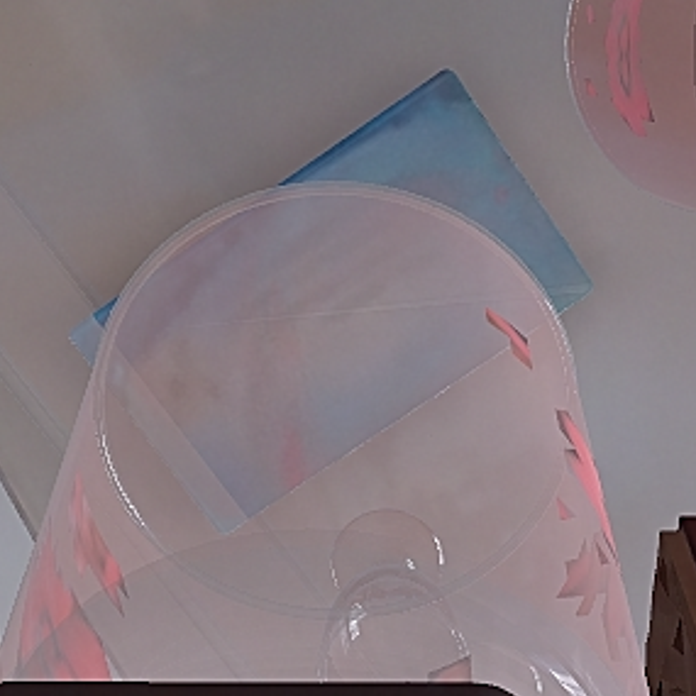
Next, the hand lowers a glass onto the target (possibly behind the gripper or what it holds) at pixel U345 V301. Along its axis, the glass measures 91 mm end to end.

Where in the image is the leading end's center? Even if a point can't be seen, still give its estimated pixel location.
[335, 413]
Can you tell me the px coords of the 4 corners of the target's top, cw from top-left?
[89, 314], [450, 62], [600, 289], [247, 523]
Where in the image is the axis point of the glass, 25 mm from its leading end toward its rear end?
[331, 504]
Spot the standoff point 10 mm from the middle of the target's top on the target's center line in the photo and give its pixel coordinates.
[345, 312]
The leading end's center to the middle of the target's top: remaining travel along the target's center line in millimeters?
Hard to tell when looking along the axis: about 60 to 87 mm. A side view would settle it.
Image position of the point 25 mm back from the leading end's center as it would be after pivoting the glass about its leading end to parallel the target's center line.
[332, 470]
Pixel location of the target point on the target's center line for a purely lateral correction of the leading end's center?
[341, 410]
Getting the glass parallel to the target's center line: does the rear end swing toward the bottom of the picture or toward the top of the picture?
Up
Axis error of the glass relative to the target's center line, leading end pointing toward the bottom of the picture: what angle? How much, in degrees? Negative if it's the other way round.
-10
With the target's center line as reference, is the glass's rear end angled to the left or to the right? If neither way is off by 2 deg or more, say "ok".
ok
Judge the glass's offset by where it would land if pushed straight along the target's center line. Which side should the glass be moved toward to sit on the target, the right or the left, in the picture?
right
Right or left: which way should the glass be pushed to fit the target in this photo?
It should be pushed to the right.
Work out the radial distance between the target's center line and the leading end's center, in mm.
1
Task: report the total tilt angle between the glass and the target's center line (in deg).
10
